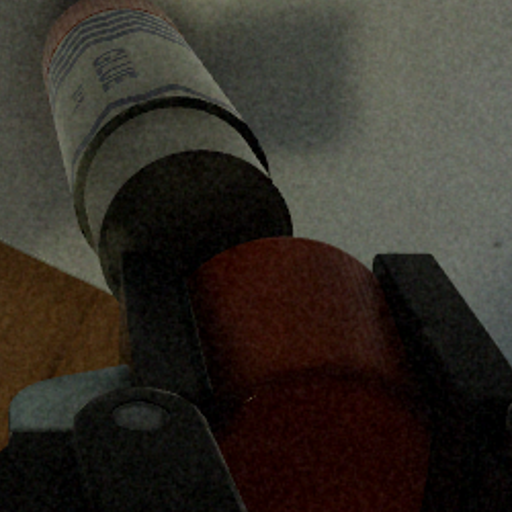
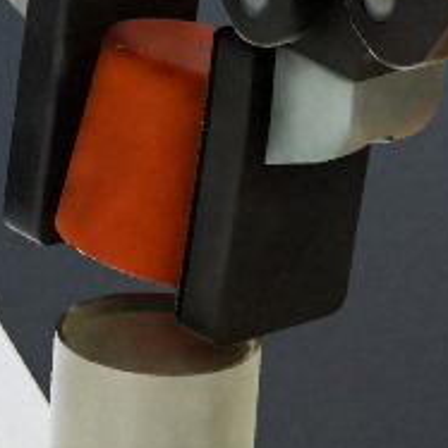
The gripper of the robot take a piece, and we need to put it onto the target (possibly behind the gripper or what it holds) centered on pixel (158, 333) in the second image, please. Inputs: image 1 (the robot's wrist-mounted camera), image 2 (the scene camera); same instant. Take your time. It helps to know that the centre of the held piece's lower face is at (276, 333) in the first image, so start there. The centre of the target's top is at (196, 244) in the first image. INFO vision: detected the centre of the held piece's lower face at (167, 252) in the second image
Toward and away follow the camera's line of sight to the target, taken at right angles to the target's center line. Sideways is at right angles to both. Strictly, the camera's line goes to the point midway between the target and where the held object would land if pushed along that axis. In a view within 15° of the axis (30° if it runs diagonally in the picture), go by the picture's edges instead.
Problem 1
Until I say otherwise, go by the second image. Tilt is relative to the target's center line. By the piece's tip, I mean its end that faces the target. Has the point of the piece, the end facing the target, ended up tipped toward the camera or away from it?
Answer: Toward the camera

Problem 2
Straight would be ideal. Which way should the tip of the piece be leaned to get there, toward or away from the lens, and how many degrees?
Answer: Away from the lens, 6.5°

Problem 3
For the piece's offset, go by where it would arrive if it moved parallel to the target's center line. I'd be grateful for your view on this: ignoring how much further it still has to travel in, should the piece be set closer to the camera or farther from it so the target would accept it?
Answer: closer

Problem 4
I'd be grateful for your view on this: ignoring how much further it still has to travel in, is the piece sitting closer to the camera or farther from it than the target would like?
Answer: farther

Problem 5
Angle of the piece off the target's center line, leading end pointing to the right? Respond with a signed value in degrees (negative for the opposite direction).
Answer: -10.3

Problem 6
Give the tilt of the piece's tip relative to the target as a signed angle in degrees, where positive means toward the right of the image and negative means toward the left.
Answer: -10.3°

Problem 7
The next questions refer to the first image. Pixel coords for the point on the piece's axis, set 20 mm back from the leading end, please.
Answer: (307, 447)

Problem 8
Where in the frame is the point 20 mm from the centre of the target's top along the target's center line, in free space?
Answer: (227, 311)

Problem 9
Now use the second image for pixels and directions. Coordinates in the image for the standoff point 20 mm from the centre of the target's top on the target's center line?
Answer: (170, 171)

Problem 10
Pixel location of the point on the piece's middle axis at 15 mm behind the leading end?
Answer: (199, 131)

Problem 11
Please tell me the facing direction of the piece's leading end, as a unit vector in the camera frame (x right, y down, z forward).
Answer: [-0.25, 0.92, 0.31]

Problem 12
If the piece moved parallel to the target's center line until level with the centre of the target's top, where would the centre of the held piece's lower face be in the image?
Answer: (165, 288)

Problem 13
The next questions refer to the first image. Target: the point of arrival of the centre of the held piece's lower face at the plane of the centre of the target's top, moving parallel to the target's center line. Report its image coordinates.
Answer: (268, 317)

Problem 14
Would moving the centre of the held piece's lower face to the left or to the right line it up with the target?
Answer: left

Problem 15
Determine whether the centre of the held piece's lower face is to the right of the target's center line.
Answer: yes

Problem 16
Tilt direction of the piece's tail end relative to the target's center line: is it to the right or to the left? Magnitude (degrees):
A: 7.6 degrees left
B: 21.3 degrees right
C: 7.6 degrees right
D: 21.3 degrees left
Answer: A

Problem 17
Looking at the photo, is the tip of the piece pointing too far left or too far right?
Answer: It's pointing too far right.

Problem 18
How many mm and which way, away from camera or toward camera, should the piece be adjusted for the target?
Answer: 12.6 mm toward the camera.

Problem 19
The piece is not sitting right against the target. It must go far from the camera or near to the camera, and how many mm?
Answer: Near to the camera, by 12.6 mm.
